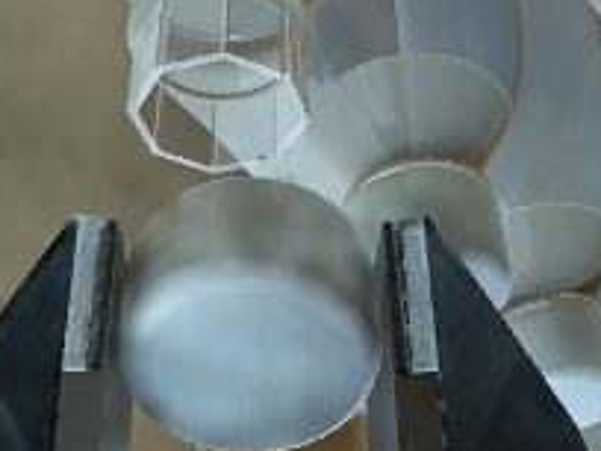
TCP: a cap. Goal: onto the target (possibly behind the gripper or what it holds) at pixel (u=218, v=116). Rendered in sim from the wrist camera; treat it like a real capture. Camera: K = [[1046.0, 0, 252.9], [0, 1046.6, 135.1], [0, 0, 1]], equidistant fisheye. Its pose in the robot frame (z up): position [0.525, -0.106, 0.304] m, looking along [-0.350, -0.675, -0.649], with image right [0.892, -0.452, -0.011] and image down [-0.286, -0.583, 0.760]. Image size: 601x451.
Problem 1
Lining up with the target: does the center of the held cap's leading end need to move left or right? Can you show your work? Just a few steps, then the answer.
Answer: Leading end at (250, 277), target at (218, 116)
Gap along the axis ≈ 28.1 mm
Pushed straight on, it lands at (253, 117)
Its miss has a component of 35.0 px right
Scale that way ≈ 6.77 px/mm
Offset = 35.0 / 6.77 = 5.2 mm
Answer: Left
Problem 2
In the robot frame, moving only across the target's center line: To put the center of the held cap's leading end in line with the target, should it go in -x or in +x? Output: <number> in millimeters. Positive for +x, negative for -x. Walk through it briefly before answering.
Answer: Move right ≈ -5.2 mm, along [0.88, -0.48, 0.00]
Move away from the camera ≈ 0.1 mm, along [-0.48, -0.88, 0.00]
x: -5.2 × 0.88 + 0.1 × -0.48 = -4.6 mm
Answer: -4.6
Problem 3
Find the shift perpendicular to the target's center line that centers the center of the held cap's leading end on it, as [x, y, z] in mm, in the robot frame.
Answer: [-4.6, 2.4, 0.0]
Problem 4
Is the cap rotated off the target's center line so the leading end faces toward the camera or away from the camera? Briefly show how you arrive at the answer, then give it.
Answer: If it were straight, the cap would be seen about 57° from end-on
It's seen about 38° from end-on
Its rear end leans 57 - 38 = 19° toward the camera, so its leading end points away from the camera
Answer: Away
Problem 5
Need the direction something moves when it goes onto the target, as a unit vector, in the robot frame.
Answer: [0.00, 0.00, -1.00]
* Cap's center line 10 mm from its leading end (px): (249, 327)
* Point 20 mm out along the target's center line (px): (213, 227)
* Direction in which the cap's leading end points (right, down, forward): [0.01, -0.50, 0.87]
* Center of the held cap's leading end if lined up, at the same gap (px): (211, 277)
